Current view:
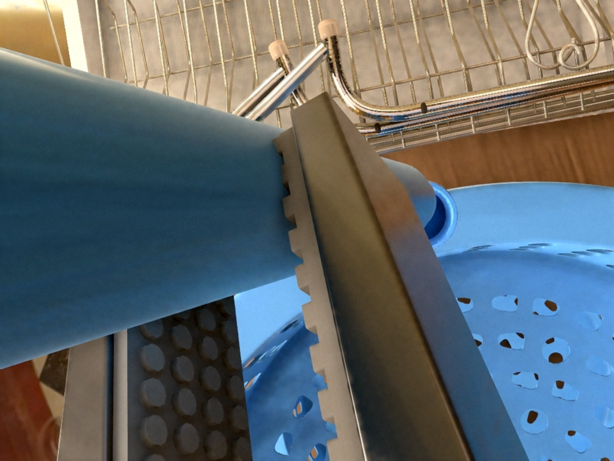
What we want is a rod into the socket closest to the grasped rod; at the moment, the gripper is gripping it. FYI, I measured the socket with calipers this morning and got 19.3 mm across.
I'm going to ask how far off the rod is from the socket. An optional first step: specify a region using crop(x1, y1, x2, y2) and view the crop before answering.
crop(330, 120, 480, 270)
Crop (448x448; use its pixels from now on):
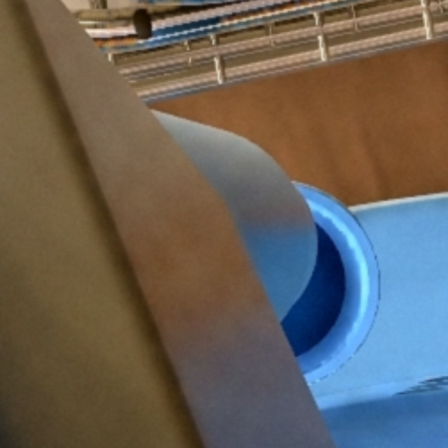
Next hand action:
Tilt the rod's back end 12° to the right, pivoting on its leading end. Shift the rod 4.9 mm to the right and 4.3 mm toward the bottom of the picture. Then slide it straight in.
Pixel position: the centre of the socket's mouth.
[274, 286]
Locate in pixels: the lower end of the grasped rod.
[231, 244]
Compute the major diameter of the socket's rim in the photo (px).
183 px
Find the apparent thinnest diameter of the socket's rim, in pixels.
180 px
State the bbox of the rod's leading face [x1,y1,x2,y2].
[146, 157, 318, 331]
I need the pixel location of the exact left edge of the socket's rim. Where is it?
[182, 286]
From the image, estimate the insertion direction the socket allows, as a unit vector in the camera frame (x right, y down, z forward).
[0.15, -0.03, 0.99]
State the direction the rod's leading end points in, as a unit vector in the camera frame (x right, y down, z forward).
[0.36, -0.05, 0.93]
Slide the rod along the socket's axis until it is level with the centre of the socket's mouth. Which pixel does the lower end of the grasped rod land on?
[228, 246]
